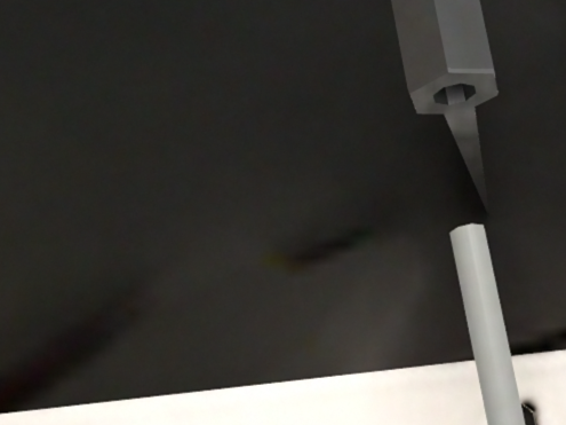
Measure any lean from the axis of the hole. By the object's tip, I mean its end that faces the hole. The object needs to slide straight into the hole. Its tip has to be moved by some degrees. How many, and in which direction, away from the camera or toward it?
4 degrees, toward the camera.
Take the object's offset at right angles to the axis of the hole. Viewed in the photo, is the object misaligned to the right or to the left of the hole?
Left
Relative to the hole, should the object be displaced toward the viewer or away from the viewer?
Away from the viewer
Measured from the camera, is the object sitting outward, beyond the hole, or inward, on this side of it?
Inward
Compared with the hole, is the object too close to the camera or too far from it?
Too close
